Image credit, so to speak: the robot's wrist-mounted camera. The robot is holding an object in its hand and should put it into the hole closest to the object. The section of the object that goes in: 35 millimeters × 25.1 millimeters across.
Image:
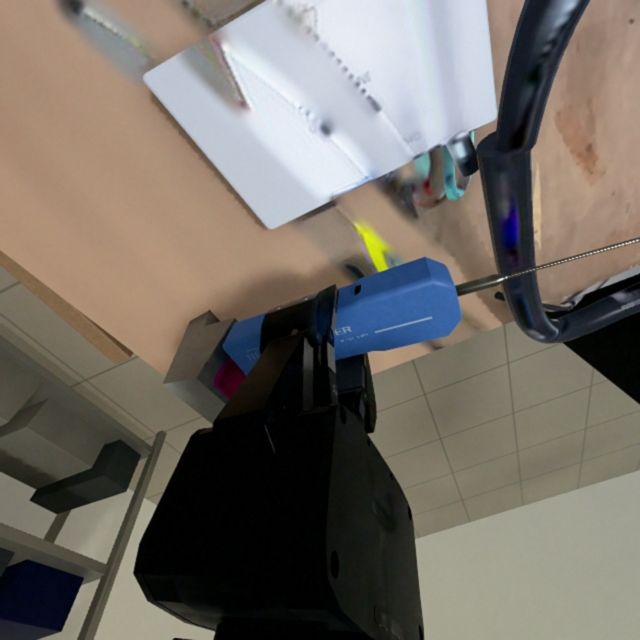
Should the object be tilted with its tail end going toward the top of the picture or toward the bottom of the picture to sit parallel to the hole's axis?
down

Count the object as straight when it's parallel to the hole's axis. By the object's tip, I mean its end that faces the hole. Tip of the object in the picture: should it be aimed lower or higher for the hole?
higher

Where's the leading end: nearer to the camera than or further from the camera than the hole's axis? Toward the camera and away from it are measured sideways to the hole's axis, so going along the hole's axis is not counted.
nearer

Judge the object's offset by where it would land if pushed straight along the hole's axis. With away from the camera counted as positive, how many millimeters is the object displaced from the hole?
-3 mm

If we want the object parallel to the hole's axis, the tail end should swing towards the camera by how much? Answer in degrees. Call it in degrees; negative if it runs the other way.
+8

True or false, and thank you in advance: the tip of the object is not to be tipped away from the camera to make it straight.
False
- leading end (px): (241, 352)
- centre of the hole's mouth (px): (243, 383)
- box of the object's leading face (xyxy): [220, 323, 258, 380]
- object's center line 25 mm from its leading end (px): (272, 343)
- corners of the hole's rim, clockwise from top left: (235, 350), (265, 383), (251, 416), (216, 383)
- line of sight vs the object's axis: 54 deg
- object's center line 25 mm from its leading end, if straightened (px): (269, 346)
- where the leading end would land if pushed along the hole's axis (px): (236, 353)
